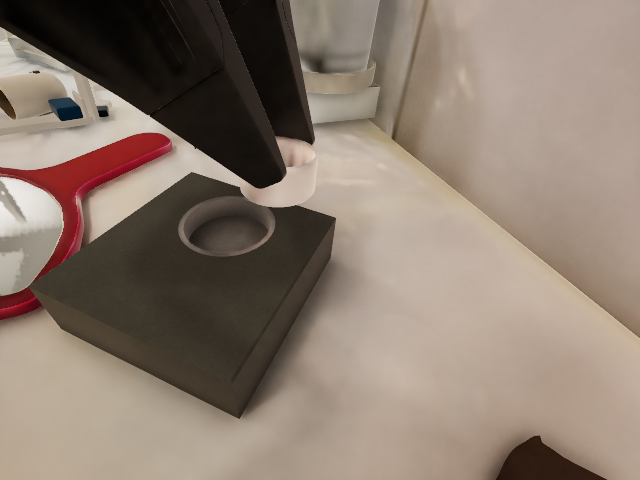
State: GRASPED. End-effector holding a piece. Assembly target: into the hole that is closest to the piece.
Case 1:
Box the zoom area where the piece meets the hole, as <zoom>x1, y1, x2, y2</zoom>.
<zoom>100, 40, 440, 380</zoom>
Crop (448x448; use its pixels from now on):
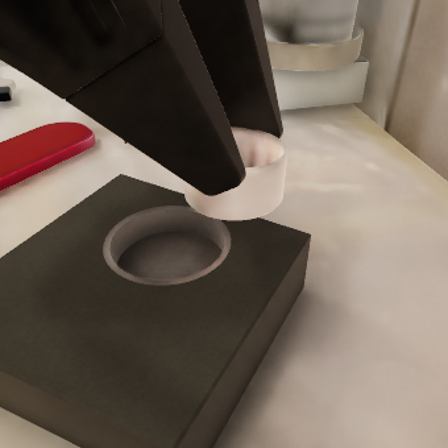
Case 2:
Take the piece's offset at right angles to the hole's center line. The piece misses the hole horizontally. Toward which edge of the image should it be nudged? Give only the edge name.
left
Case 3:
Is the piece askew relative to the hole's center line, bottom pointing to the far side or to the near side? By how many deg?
Near side, 5°
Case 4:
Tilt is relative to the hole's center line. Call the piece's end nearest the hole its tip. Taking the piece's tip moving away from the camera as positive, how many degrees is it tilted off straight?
-5°
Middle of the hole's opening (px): x=168, y=241
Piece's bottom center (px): x=234, y=196
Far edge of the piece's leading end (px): x=230, y=175
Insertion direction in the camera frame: [-0.08, 0.74, 0.67]
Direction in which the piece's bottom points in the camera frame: [-0.06, 0.80, 0.60]
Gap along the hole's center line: 15.0 mm
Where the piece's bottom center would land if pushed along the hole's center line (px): x=234, y=237
